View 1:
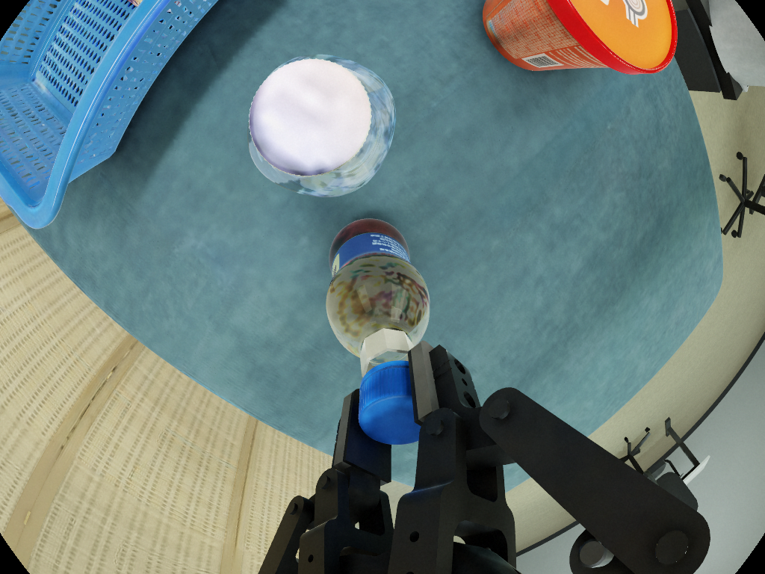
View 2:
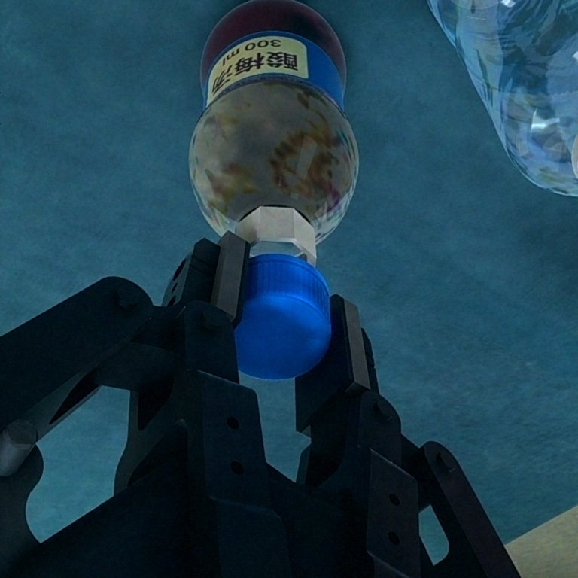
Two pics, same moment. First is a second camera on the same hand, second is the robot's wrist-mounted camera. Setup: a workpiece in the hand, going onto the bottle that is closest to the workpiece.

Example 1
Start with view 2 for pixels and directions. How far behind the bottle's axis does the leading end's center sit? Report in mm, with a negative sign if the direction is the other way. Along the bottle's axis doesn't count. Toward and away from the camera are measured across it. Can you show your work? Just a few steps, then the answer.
View 2: leading end at (274, 299), bottle at (274, 269)
View 1: leading end at (398, 389), bottle at (390, 371)
Let g be the gap along the axis, d the offset away from view 2's camera, and s the offset to the right in view 2
s ≈ 0.0 mm
In view 2 it looks 8.3 mm out along the axis: 0.64 g + 0.77 d = 8.3
In view 1 it looks 1.5 mm across the axis (right is positive): 0.94 d + 0.34 s = 1.5
Solving: g = 11.0 mm, d = 1.6 mm
Answer: 1.6
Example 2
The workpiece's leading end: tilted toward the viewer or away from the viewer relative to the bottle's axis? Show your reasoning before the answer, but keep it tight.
If it were straight, the workpiece would be seen about 43° from end-on
It's seen about 36° from end-on
Its rear end leans 43 - 36 = 7° toward the viewer, so its leading end points away from the viewer
Answer: Away
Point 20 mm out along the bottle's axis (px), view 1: (397, 405)
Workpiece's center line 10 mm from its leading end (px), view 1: (399, 407)
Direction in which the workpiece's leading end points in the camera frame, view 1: [0.01, -0.43, 0.90]
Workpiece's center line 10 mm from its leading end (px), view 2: (274, 321)
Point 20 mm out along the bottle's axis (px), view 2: (274, 317)
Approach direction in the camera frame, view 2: [-0.02, -0.67, 0.75]
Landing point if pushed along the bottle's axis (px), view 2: (274, 273)
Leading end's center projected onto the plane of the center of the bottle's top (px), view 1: (394, 371)
